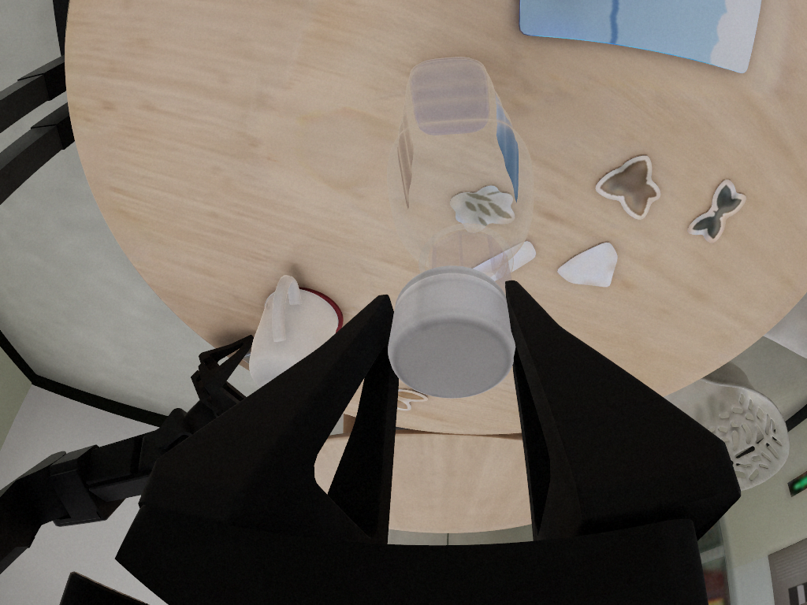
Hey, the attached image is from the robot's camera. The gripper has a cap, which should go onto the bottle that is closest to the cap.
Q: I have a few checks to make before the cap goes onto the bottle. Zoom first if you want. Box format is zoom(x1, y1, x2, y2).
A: zoom(350, 200, 560, 410)
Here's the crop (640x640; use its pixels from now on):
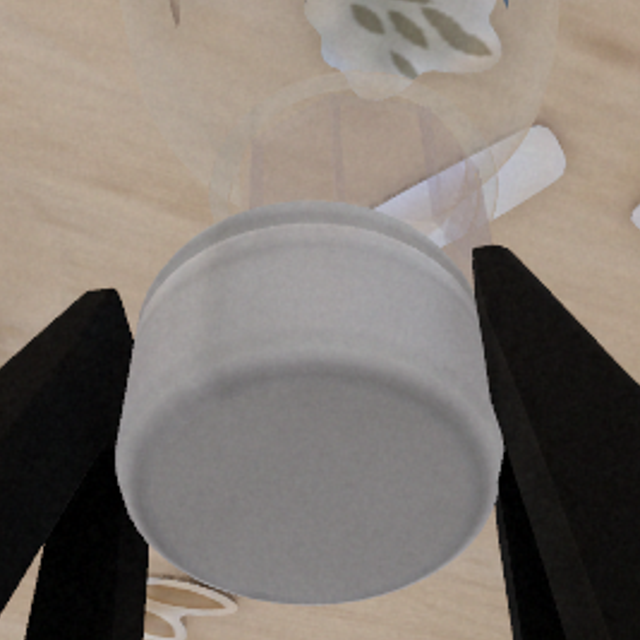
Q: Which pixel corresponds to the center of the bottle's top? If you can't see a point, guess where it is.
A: [364, 299]
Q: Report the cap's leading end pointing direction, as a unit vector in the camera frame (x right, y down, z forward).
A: [0.09, -0.64, 0.76]
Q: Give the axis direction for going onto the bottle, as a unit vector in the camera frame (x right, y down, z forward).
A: [0.07, -0.73, 0.68]
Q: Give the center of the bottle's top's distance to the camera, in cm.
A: 12.5 cm
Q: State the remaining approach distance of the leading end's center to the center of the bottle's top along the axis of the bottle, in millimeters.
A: 7.6 mm
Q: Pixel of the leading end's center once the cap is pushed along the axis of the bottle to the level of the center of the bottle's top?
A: [309, 272]
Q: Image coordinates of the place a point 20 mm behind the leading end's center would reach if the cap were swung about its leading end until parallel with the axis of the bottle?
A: [312, 503]
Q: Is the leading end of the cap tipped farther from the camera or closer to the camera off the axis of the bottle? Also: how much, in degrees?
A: farther, 7 degrees
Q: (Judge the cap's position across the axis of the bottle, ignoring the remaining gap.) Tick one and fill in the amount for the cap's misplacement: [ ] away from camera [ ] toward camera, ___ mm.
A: Toward camera, 4.2 mm
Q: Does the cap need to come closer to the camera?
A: No.
